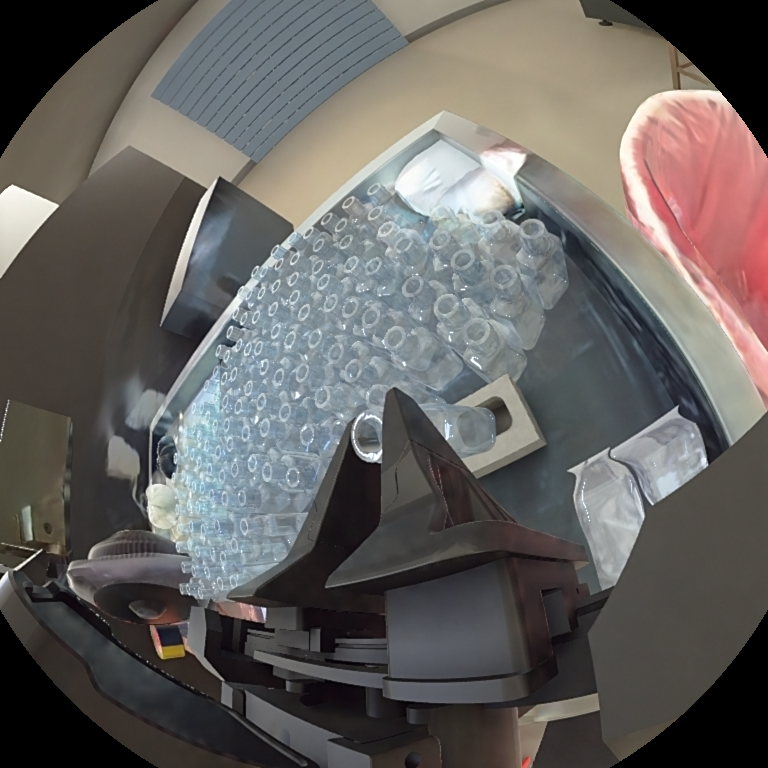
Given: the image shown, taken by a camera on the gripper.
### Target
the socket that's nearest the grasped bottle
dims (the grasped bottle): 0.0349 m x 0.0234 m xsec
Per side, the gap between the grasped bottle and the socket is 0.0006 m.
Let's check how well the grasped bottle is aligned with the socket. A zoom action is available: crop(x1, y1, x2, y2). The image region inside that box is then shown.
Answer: crop(340, 290, 580, 530)
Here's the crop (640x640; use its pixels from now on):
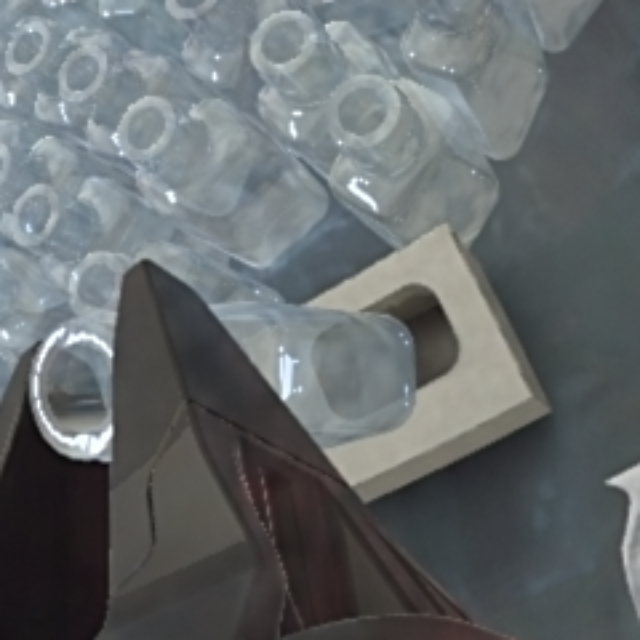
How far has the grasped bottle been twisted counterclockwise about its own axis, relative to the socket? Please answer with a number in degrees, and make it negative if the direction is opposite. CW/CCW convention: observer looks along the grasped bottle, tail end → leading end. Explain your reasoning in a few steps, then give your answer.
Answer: Across its leading end, its midline runs from (338, 321) to (340, 428)
Matched to the socket, that would run from (317, 327) to (362, 423)
So it's rolled about 26° clockwise
Answer: -26
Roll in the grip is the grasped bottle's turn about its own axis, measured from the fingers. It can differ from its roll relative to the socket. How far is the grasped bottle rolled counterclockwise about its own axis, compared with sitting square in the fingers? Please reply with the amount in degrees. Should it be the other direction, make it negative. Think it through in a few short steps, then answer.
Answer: Across its leading end, its midline runs from (338, 321) to (340, 428)
Square in the fingers, that would run from (315, 328) to (364, 422)
So it's rolled about 29° clockwise
Answer: -29
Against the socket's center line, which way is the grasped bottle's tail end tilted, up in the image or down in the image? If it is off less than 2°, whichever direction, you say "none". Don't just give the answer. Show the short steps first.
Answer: Leading end at (339, 375)
50 mm back along its center line: (211, 383)
If it were straight, that would be at (228, 338)
The difference has a component of 48.1 px down in the image
At about 6.46 px/mm, that's 48.1 / 6.46 = 7.4 mm
Its tail end leans asin(7.4 / 50) = 9° that way, so its leading end points up in the image
Answer: down
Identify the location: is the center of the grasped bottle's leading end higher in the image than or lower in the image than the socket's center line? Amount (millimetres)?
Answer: lower, 8.3 mm
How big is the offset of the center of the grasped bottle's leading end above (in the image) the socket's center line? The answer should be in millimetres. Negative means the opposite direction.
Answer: -8.3
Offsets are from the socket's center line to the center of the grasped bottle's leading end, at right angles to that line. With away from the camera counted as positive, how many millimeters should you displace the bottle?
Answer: 3.2 mm
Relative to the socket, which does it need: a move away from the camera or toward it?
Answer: away
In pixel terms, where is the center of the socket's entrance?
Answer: (383, 352)
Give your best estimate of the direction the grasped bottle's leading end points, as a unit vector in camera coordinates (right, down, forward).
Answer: [0.63, 0.10, 0.77]
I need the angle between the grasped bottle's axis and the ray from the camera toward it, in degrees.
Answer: 23°
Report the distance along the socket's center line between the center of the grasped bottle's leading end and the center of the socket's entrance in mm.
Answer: 30.3 mm
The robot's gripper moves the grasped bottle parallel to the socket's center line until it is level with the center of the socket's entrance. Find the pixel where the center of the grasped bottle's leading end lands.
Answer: (382, 388)
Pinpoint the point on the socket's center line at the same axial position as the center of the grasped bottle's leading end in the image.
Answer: (341, 332)
